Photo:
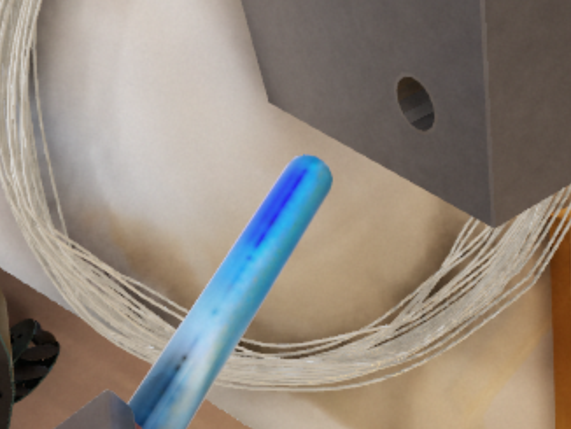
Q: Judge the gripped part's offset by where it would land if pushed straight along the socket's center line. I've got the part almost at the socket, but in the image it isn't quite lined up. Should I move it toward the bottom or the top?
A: top
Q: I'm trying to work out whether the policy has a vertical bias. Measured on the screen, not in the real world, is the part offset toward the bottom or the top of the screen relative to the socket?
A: Bottom
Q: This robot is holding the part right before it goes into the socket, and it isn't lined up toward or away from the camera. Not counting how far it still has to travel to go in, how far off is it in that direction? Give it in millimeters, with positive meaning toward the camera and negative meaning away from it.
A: +3 mm
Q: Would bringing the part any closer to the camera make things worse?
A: Yes
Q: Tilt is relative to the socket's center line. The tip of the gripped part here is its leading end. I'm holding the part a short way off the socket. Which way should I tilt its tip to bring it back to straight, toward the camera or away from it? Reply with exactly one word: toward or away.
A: toward
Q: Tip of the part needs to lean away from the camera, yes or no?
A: No
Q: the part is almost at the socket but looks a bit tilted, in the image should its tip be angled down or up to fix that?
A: its tip should be angled down.
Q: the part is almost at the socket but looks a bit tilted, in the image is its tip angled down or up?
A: its tip is angled up.
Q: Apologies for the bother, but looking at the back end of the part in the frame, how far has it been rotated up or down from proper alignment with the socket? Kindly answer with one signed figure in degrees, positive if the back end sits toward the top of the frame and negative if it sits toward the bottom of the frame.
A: -23.1°
